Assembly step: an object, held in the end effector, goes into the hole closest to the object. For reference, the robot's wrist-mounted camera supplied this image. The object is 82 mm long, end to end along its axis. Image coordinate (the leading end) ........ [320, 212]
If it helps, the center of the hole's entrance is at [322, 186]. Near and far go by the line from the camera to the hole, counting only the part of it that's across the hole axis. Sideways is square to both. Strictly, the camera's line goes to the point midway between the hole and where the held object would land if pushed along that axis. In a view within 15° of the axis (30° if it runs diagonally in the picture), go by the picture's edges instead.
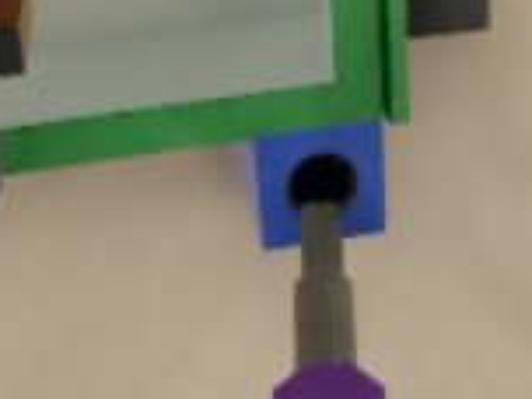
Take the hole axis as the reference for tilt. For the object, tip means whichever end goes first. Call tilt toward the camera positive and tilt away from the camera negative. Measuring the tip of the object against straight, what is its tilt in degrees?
+10°
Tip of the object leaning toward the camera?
Yes
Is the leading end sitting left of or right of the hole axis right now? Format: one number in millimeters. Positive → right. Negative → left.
-3
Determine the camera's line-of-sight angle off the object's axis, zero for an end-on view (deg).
43
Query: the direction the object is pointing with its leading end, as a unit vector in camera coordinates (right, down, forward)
[-0.01, -0.64, 0.77]
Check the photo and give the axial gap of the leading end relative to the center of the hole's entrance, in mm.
11
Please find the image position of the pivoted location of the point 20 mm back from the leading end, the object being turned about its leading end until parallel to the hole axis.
[344, 259]
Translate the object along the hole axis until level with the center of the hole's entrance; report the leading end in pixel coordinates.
[308, 188]
